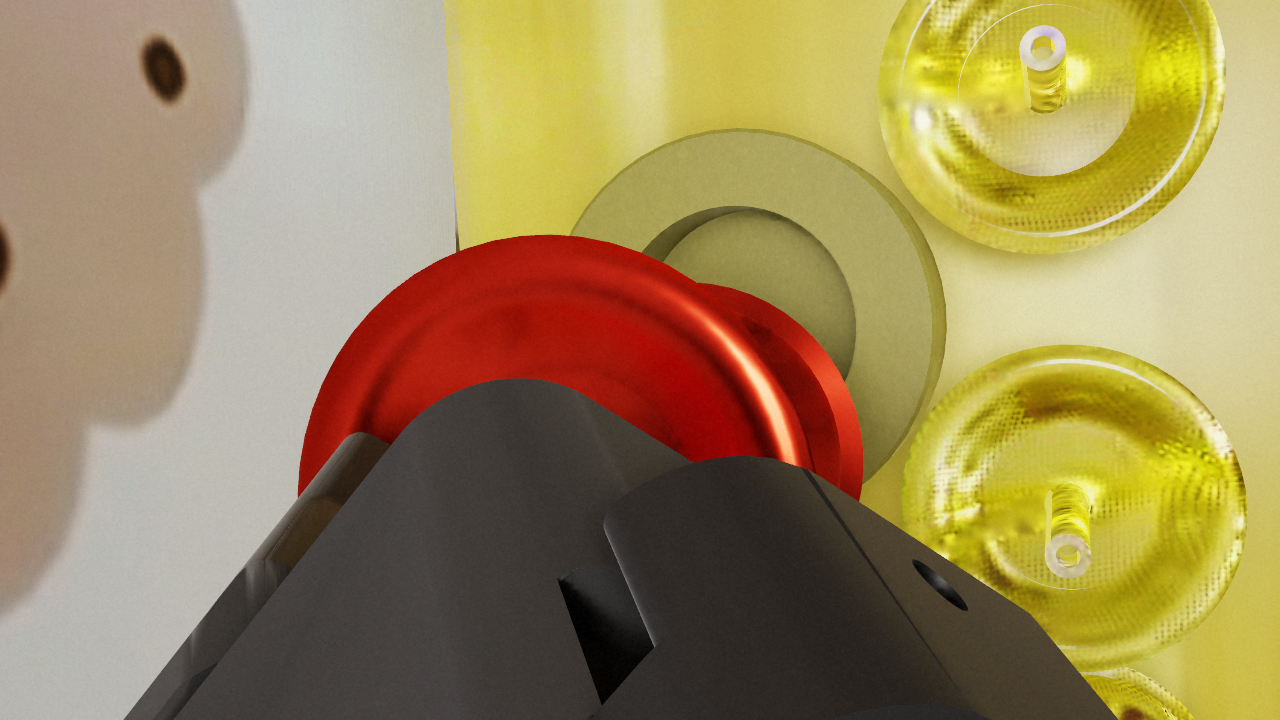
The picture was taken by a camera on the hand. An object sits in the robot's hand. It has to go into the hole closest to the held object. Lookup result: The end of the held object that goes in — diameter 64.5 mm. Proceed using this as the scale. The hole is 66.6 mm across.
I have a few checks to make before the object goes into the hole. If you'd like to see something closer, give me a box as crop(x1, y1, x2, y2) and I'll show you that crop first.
crop(430, 0, 1150, 720)
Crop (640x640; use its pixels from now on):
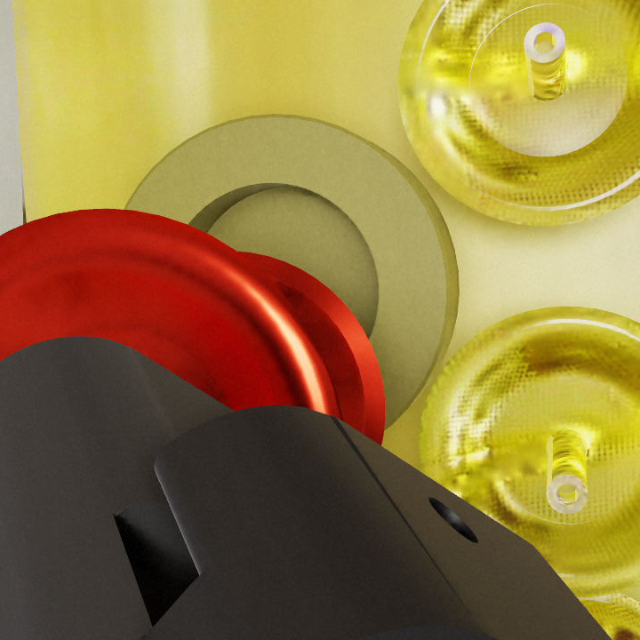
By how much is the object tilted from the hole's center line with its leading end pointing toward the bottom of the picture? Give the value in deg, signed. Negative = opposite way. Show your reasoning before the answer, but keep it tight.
Leading end at (230, 406)
10 mm back along its center line: (217, 411)
If it were straight, that would be at (217, 413)
The difference has a component of 1.5 px toward the top of the picture
At about 4.97 px/mm, that's 1.5 / 4.97 = 0.3 mm
Its tail end leans asin(0.3 / 10) = 2° that way, so its leading end points toward the bottom of the picture
So: 2
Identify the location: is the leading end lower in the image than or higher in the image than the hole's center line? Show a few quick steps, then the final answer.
Leading end at (230, 406), hole at (269, 292)
Gap along the axis ≈ 116.2 mm
Pushed straight in, it lands at (333, 356)
Its miss has a component of 62.6 px toward the bottom of the picture
Scale that way ≈ 3.3 px/mm
Offset = 62.6 / 3.3 = 19.0 mm
So: lower
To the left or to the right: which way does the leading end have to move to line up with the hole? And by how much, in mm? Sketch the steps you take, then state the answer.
Leading end at (230, 406), hole at (269, 292)
Gap along the axis ≈ 116.2 mm
Pushed straight in, it lands at (333, 356)
Its miss has a component of 65.0 px to the right
Scale that way ≈ 3.25 px/mm
Offset = 65.0 / 3.25 = 20.0 mm
So: 20.0 mm left
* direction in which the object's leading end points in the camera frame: [0.29, -0.03, 0.96]
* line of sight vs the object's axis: 16°
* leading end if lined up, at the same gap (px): (139, 313)
